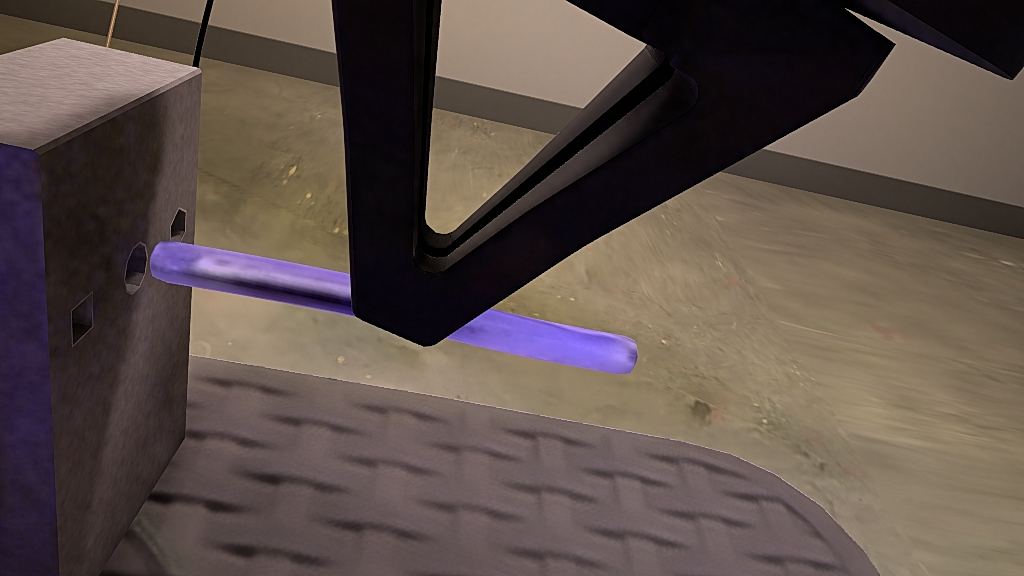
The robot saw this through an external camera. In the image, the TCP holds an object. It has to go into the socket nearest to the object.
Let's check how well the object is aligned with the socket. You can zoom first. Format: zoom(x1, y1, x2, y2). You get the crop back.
zoom(60, 140, 360, 440)
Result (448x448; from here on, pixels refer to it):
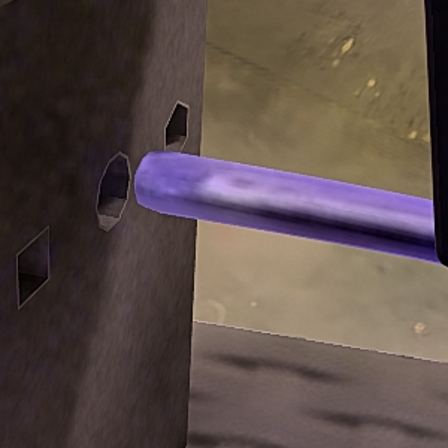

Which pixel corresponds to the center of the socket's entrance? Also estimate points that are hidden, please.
x=114, y=191

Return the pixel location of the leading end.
x=139, y=177

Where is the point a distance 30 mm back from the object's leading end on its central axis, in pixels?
x=412, y=233

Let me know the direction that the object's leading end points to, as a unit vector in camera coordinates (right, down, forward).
[-0.97, -0.21, -0.09]

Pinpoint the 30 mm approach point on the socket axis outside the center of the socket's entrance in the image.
x=385, y=244

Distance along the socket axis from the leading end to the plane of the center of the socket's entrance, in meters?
0.0029 m

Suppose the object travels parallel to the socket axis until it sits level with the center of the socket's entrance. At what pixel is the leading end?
x=112, y=171

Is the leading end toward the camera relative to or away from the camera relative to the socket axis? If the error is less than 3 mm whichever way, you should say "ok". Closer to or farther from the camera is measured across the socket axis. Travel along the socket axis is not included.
ok

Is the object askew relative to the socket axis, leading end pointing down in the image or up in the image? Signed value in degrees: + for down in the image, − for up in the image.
-0.4

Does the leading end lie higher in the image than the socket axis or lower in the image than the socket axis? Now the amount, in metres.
Higher, 0.0021 m

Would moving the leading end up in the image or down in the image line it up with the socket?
Down
